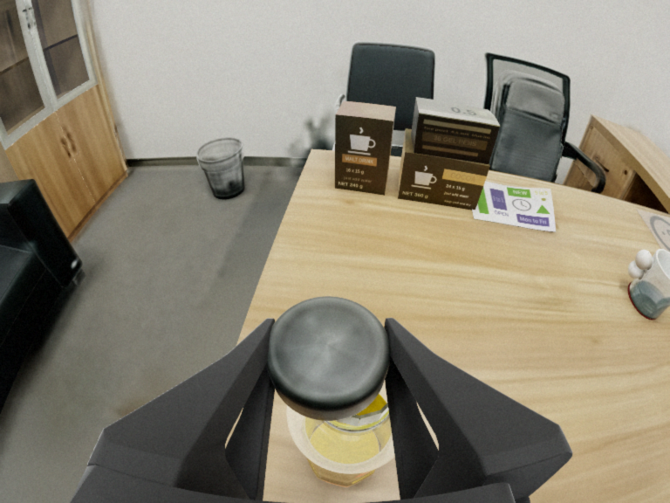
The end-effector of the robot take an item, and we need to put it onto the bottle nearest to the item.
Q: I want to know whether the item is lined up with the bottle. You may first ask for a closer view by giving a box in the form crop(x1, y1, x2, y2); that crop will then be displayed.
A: crop(220, 240, 460, 480)
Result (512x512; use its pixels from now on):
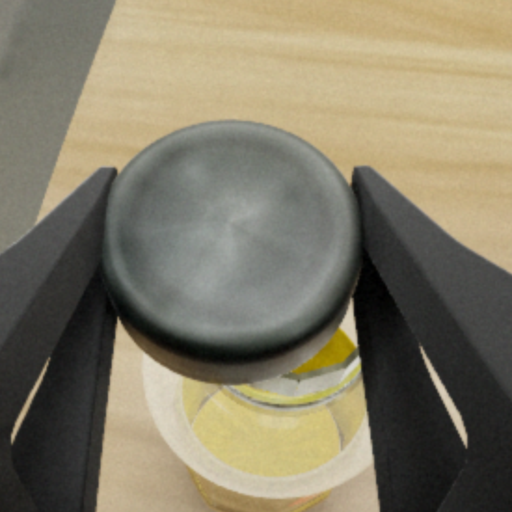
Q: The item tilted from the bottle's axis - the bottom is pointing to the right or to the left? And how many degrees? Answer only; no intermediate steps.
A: 0°
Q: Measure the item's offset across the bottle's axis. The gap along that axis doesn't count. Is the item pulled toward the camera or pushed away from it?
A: pulled
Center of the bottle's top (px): (297, 293)
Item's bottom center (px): (231, 268)
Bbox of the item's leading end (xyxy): [109, 164, 353, 386]
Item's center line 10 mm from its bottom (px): (230, 244)
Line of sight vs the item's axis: 23°
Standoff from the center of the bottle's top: 19.1 mm
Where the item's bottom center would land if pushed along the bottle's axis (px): (232, 306)
